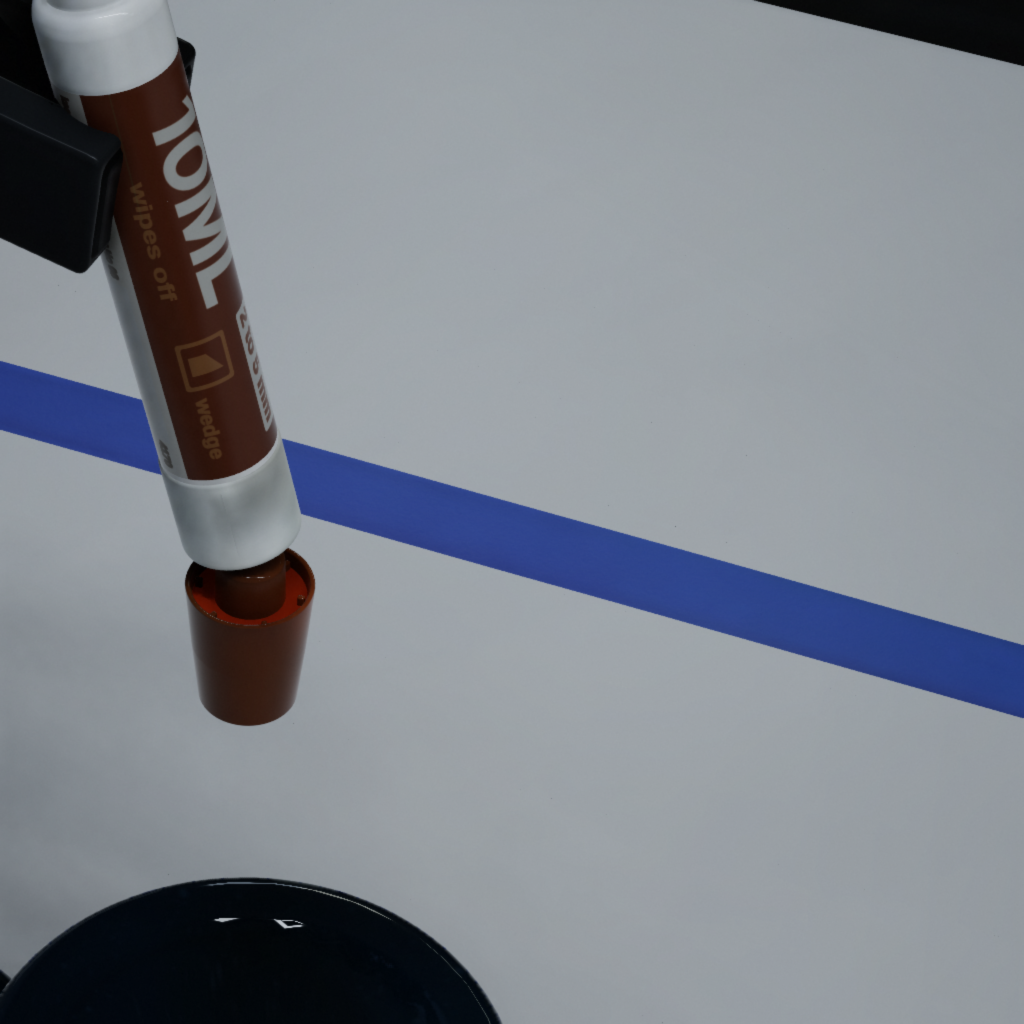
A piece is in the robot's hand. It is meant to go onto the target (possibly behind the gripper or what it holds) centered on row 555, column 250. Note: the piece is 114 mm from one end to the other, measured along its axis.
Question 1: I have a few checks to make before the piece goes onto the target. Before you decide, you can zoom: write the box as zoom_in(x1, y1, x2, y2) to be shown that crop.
zoom_in(100, 310, 430, 640)
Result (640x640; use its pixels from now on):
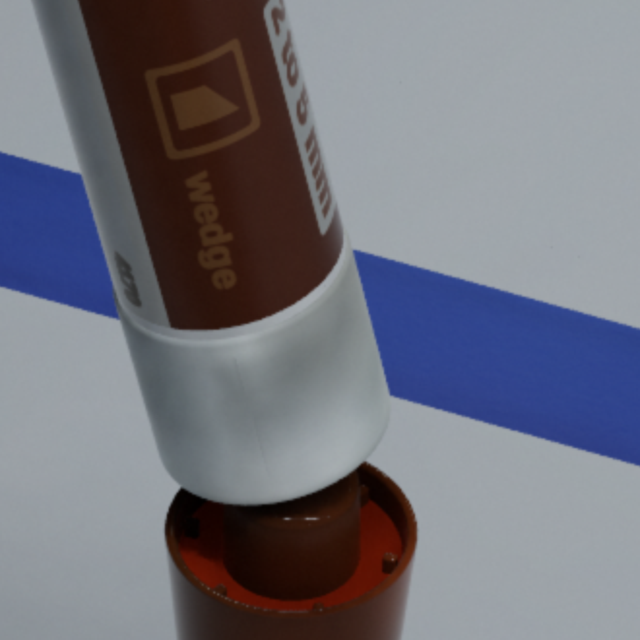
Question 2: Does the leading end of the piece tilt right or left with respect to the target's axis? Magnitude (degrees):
right, 12.7°
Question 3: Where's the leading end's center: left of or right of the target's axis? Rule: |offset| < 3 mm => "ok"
ok
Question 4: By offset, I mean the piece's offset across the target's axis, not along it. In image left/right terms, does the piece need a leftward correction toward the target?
No
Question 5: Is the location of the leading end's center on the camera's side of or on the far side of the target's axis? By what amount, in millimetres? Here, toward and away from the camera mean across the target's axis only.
far side, 3 mm
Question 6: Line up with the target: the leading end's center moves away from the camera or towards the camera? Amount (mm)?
towards, 3 mm
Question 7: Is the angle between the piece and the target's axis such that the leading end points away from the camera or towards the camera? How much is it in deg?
towards, 2.8°
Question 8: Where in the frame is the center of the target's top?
(292, 476)
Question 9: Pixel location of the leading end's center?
(275, 428)
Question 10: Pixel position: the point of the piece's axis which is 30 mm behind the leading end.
(189, 114)
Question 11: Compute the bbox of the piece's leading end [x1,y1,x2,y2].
[158, 351, 392, 507]
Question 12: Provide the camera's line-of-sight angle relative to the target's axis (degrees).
47.0°
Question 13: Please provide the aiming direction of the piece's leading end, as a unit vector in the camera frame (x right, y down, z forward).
[0.16, 0.76, 0.63]
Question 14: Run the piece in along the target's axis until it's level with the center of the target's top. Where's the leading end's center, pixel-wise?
(275, 448)
